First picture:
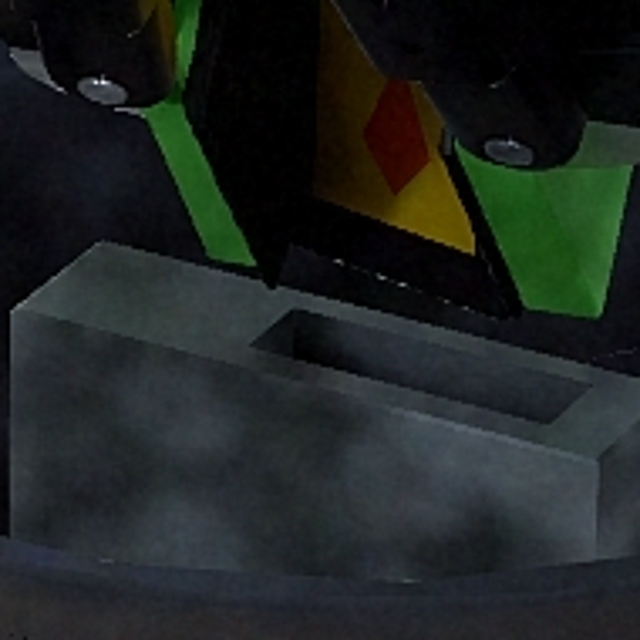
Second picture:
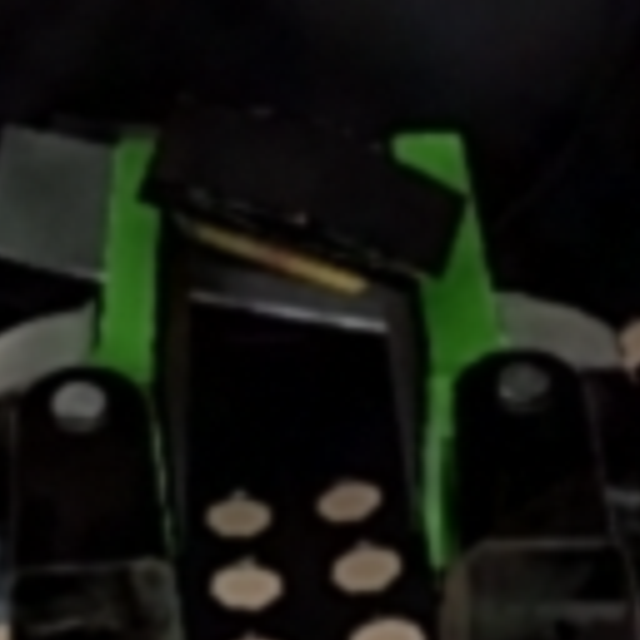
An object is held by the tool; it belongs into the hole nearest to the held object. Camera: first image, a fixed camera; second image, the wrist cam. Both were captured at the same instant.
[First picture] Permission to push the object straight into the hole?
No. Turn the object 10 degrees counterclockwise, as seen from its tail end. Shift the object 0.6 mm right. Then slide it straight in.
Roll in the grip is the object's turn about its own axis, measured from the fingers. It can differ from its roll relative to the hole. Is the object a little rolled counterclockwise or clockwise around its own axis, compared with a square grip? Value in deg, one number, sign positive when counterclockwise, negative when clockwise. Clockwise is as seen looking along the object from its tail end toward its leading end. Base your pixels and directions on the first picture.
-22
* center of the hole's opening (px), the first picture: (419, 365)
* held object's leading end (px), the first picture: (416, 268)
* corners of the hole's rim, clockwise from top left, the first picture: (246, 346), (293, 307), (593, 384), (548, 425)
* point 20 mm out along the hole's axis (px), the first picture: (425, 176)
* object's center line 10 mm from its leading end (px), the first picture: (420, 173)
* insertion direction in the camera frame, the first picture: [-0.02, 0.87, 0.49]
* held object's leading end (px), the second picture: (286, 238)
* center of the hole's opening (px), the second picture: (288, 241)
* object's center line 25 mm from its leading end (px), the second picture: (295, 219)
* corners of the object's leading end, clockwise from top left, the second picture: (197, 172), (398, 242), (377, 302), (175, 231)
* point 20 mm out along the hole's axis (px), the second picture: (293, 230)
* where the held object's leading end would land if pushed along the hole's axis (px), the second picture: (284, 243)
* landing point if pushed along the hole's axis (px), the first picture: (413, 365)
